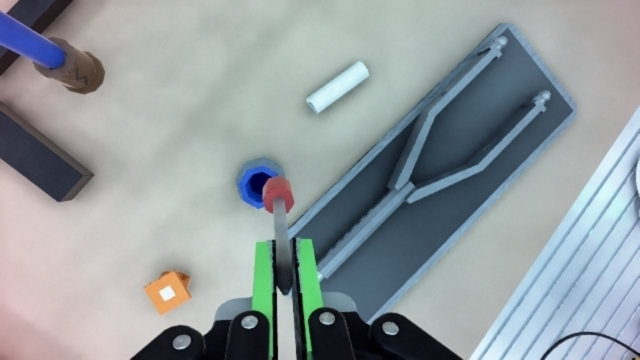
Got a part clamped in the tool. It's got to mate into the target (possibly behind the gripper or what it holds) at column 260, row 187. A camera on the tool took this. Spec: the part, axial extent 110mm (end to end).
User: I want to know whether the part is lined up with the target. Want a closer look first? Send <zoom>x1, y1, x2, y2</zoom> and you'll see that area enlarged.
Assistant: <zoom>220, 140, 320, 240</zoom>
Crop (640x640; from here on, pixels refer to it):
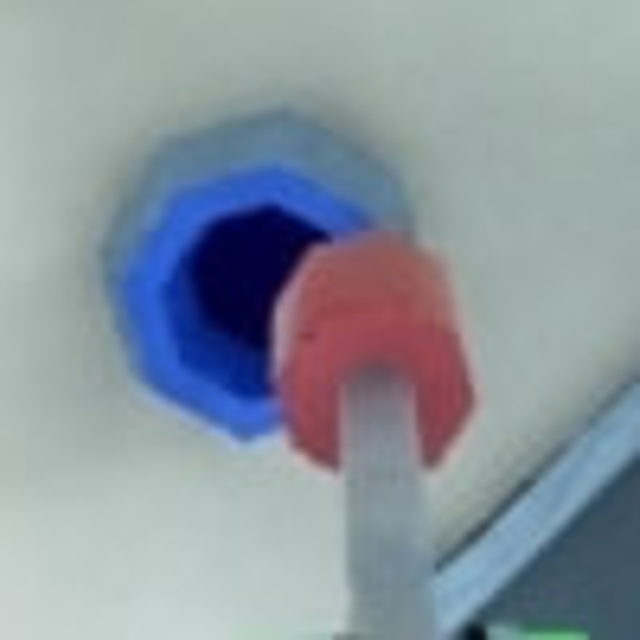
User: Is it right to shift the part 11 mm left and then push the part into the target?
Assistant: Not yet. Tilt the part's rear end 17° up in the image, pivoting on its leading end. Then make that move, and push it straight in.
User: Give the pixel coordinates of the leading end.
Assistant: [370, 316]
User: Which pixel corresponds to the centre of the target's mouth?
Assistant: [261, 303]
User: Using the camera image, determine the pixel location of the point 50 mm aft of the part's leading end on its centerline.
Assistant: [386, 530]
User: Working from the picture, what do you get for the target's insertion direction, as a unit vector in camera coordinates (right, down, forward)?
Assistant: [-0.15, -0.04, 0.99]
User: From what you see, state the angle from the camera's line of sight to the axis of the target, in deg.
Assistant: 3°
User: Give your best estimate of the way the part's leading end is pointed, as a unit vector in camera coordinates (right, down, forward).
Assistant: [-0.13, -0.33, 0.93]
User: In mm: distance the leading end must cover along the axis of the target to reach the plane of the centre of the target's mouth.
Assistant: Can't tell exactly when looking along the axis: roughly 18 to 47 mm. A side view would settle it.
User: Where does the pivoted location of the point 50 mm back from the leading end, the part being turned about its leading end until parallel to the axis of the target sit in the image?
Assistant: [393, 354]
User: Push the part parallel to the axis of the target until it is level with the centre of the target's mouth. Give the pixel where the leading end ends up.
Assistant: [359, 298]
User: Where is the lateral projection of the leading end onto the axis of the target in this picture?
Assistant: [259, 320]
